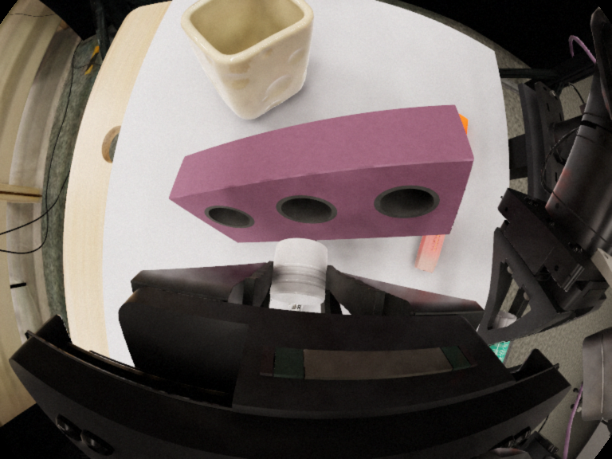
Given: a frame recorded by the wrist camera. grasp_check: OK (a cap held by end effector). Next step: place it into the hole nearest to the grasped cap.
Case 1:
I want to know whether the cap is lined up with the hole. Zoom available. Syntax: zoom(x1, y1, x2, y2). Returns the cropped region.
zoom(230, 170, 380, 320)
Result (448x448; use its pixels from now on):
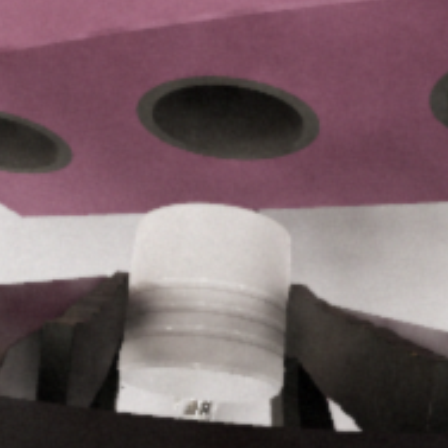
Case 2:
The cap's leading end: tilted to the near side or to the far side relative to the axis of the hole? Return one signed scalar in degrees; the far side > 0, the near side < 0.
5
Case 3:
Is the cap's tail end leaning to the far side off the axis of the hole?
No
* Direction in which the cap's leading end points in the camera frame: [0.08, -0.88, 0.46]
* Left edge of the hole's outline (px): [151, 114]
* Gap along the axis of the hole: 20.5 mm
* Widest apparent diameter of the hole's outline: 153 px
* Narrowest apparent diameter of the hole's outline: 68 px
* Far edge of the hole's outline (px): [224, 153]
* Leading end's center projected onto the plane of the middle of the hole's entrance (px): [226, 124]
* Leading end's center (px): [213, 235]
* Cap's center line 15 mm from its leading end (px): [205, 323]
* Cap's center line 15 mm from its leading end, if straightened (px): [203, 325]
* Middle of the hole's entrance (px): [227, 122]
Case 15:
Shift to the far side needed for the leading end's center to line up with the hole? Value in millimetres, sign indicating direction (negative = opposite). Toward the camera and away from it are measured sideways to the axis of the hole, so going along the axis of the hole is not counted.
-0.8
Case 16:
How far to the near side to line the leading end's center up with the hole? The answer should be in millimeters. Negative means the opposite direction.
0.8
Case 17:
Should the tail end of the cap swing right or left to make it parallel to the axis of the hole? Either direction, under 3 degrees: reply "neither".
neither
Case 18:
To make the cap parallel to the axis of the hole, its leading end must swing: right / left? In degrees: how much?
Right, 1 degree
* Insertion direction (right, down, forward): [0.10, -0.92, 0.38]
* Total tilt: 5 degrees
